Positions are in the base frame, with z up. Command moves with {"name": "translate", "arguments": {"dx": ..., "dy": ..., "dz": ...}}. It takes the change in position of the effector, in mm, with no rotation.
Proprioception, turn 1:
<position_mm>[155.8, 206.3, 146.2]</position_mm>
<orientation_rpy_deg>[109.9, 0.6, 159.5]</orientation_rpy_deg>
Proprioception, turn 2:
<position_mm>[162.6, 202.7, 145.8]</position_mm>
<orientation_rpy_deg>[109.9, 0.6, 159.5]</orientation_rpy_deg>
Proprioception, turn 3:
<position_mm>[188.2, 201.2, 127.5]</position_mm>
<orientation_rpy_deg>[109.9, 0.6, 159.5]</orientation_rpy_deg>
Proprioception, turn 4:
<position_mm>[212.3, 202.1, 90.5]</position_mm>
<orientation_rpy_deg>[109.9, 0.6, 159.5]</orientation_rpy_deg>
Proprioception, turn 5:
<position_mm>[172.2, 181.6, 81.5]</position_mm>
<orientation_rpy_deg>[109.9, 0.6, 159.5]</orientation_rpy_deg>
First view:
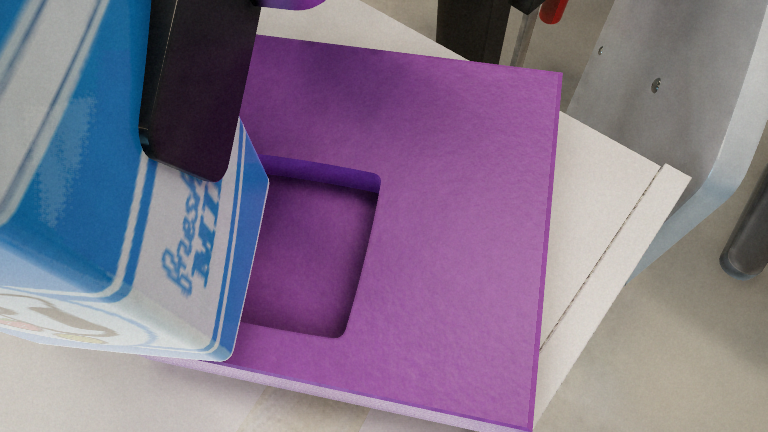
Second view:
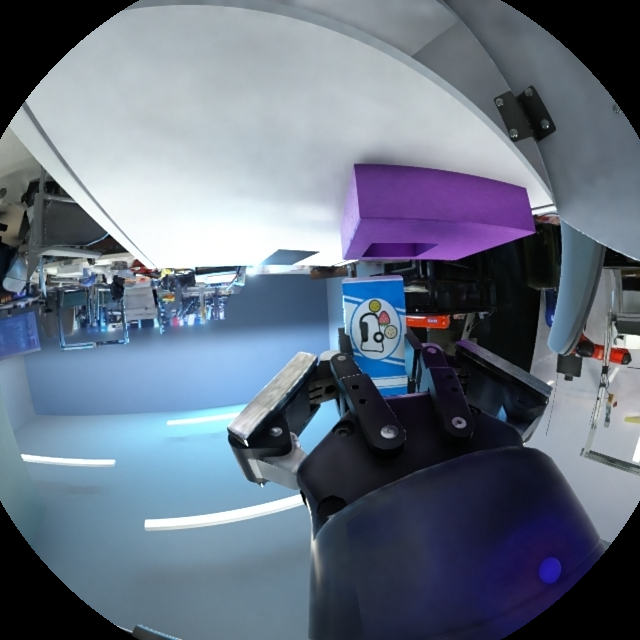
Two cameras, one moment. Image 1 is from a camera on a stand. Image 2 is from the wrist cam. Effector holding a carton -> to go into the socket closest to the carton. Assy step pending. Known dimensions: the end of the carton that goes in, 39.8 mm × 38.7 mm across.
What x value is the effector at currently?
172.2
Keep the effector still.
{"name": "translate", "arguments": {"dx": 0.0, "dy": 0.0, "dz": 0.0}}
